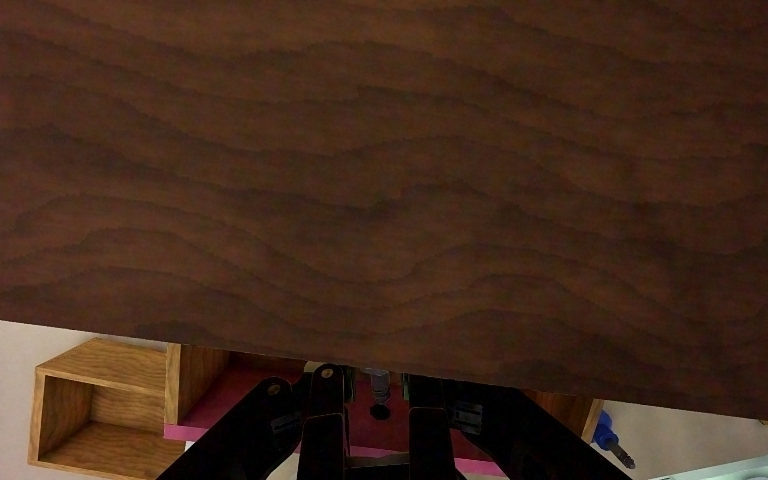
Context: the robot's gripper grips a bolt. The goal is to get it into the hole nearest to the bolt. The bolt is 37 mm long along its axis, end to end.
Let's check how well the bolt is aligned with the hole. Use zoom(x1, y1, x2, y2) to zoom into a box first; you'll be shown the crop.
zoom(330, 340, 430, 440)
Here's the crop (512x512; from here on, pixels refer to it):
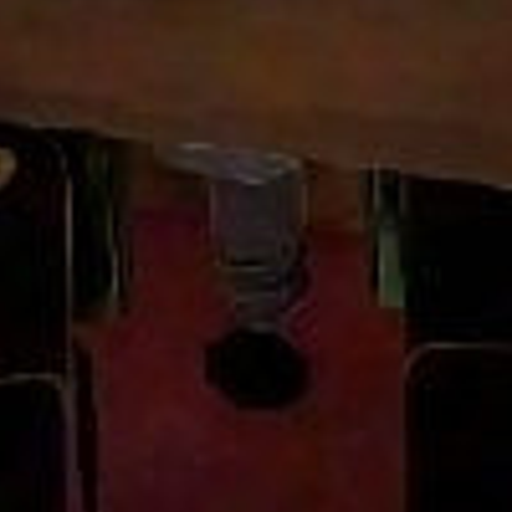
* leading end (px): (266, 317)
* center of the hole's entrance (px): (258, 362)
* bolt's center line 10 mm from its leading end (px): (260, 233)
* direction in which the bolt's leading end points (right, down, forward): [0.06, 0.98, 0.18]
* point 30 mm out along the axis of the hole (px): (303, 116)
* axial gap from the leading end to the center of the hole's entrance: 9 mm
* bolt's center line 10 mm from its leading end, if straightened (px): (281, 233)
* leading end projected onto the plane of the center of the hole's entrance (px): (252, 392)
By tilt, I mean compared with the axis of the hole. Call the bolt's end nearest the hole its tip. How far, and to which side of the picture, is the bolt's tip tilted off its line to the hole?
12.8° to the right
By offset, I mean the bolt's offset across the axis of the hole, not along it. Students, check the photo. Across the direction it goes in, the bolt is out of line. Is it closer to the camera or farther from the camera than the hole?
Closer
